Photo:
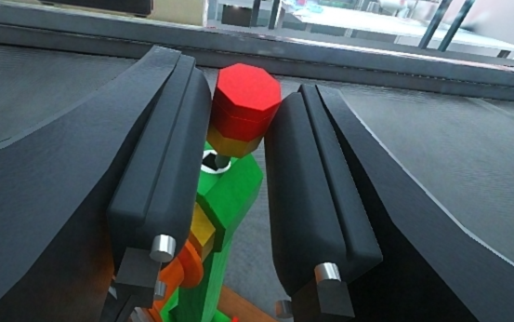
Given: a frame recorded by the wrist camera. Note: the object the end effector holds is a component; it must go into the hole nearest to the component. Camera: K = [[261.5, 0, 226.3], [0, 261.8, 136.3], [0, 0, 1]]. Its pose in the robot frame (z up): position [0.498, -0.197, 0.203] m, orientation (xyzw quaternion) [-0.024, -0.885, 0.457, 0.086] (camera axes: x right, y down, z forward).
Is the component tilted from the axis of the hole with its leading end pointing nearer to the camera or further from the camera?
Further
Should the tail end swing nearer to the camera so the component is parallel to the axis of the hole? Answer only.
No
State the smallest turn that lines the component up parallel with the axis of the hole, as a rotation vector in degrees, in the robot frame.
[17, 3, 0]
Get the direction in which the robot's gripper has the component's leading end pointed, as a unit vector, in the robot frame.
[0.05, -0.29, -0.96]
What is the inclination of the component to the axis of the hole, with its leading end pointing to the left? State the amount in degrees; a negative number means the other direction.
6.0
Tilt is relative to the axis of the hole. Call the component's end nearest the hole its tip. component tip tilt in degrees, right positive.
-6.0
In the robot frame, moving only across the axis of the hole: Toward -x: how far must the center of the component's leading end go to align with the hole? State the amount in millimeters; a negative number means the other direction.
-2.2
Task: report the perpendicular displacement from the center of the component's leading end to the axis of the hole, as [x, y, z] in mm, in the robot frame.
[2.2, -3.7, 0.0]
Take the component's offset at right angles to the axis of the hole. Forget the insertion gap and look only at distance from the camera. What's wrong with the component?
Too close to the camera.
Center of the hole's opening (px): (213, 161)
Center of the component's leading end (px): (220, 164)
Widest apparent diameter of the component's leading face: 13 px
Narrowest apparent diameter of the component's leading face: 11 px
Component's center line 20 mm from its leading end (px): (233, 128)
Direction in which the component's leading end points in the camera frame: [-0.21, 0.61, 0.76]
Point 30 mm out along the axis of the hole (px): (223, 85)
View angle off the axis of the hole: 49.8 degrees
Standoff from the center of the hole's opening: 1.6 mm
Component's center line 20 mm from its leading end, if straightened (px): (228, 116)
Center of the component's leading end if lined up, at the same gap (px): (213, 157)
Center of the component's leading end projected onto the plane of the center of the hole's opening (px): (220, 168)
